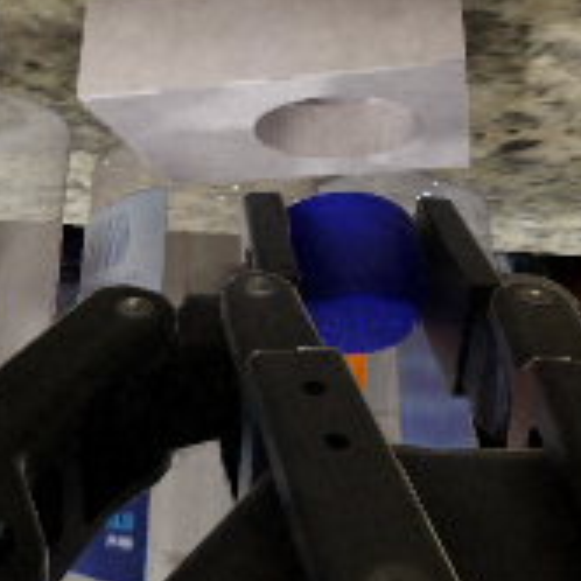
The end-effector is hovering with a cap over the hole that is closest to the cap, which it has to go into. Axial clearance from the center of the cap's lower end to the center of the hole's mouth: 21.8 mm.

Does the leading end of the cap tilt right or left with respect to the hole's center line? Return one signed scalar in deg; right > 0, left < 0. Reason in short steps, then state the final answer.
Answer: Leading end at (340,230)
20 mm back along its center line: (349,317)
If it were straight, that would be at (342,327)
The difference has a component of 6.4 px right
At about 5.17 px/mm, that's 6.4 / 5.17 = 1.2 mm
Its rear end leans asin(1.2 / 20) = 3° that way, so its leading end points left
Answer: -3

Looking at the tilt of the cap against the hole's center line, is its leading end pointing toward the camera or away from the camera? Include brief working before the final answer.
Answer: If it were straight, the cap would be seen about 75° from end-on
It's seen about 57° from end-on
Its rear end leans 75 - 57 = 18° toward the camera, so its leading end points away from the camera
Answer: away
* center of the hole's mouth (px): (337,130)
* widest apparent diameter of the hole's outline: 170 px
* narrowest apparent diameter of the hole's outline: 63 px
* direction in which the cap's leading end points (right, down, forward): [0.02, -0.76, 0.65]
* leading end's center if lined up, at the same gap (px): (339,227)
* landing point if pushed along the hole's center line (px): (338,133)
